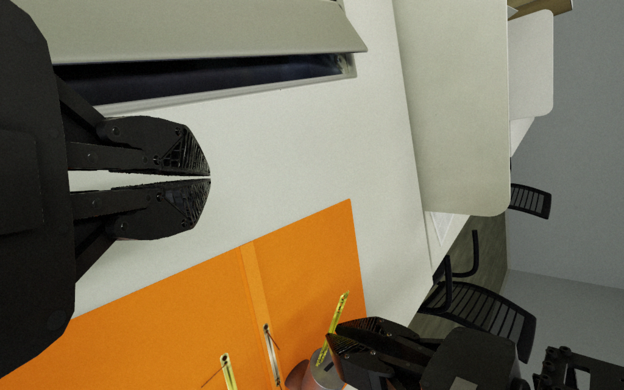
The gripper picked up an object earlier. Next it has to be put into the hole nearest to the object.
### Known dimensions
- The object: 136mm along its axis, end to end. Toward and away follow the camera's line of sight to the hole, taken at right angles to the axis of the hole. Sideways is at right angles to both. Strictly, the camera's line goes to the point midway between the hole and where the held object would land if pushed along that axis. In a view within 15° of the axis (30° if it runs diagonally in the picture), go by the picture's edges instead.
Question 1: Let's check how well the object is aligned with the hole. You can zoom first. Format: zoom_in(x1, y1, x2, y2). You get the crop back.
zoom_in(270, 290, 370, 390)
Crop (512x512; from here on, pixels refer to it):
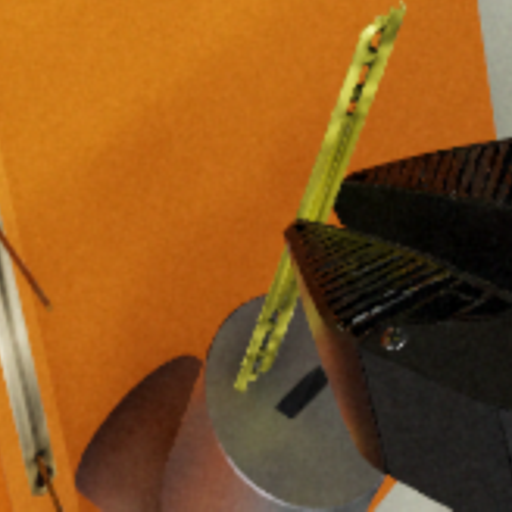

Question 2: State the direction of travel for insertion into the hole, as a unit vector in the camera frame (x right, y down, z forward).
[-0.20, 0.84, 0.50]

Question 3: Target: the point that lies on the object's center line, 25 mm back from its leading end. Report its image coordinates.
(274, 322)

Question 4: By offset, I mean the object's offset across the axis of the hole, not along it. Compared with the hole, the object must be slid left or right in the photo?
Right

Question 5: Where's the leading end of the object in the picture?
(254, 377)

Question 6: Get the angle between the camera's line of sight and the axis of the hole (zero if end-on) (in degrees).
30

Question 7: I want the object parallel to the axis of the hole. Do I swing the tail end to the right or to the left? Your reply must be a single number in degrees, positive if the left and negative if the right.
-1

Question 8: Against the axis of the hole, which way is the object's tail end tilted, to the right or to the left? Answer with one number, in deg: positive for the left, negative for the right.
+1

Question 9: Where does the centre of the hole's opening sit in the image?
(303, 392)

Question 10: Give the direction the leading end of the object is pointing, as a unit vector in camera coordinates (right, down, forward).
[-0.19, 0.85, 0.48]

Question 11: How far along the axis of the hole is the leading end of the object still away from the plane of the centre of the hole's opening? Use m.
0.0006 m

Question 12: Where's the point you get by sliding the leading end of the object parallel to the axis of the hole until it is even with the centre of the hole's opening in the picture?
(253, 379)
